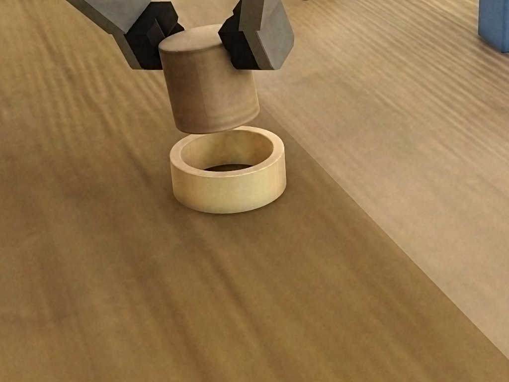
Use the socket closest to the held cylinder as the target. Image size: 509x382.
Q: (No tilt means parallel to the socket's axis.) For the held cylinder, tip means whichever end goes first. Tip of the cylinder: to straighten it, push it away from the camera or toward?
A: Away

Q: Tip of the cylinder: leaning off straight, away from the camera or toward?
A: Toward

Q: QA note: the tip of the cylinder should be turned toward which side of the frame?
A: Left

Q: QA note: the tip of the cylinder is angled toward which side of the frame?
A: Right

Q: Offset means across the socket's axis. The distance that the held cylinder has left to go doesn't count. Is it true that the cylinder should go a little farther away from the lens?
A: Yes

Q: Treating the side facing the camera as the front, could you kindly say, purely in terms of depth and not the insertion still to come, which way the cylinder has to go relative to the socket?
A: Toward the back

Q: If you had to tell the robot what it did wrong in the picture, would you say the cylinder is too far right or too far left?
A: I'd say it's too far left.

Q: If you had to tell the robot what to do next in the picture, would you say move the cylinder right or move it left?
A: I'd say move it right.
